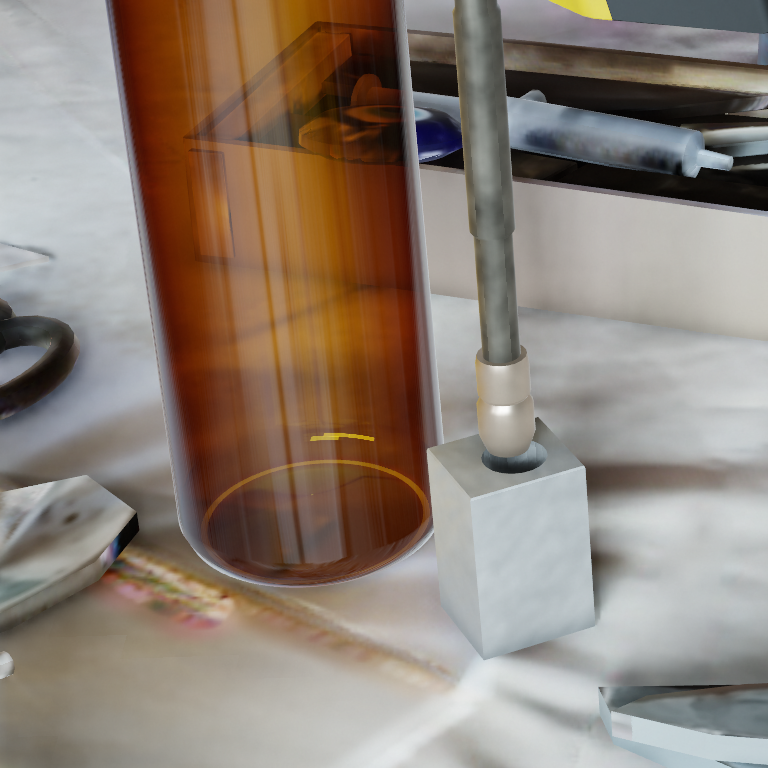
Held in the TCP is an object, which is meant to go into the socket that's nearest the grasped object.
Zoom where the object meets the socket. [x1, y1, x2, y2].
[370, 220, 650, 500]
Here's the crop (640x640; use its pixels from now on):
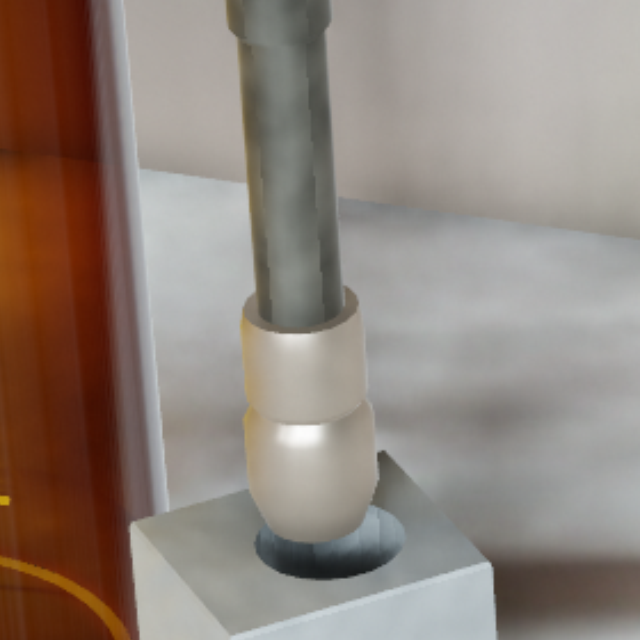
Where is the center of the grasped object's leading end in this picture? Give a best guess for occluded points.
(316, 526)
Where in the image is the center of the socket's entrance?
(330, 540)
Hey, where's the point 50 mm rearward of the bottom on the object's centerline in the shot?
(284, 89)
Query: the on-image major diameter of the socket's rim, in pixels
150 px
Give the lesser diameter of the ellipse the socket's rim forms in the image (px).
78 px
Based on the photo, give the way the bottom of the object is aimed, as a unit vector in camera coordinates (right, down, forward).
[0.08, 0.87, 0.49]
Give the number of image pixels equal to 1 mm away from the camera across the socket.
5.1
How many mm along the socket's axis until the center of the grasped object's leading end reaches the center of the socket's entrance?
1 mm
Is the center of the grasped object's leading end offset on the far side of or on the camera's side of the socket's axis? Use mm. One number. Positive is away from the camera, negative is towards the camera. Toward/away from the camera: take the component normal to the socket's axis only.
+1
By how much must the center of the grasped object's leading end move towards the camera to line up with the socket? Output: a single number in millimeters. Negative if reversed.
+1
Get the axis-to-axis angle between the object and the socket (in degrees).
0°
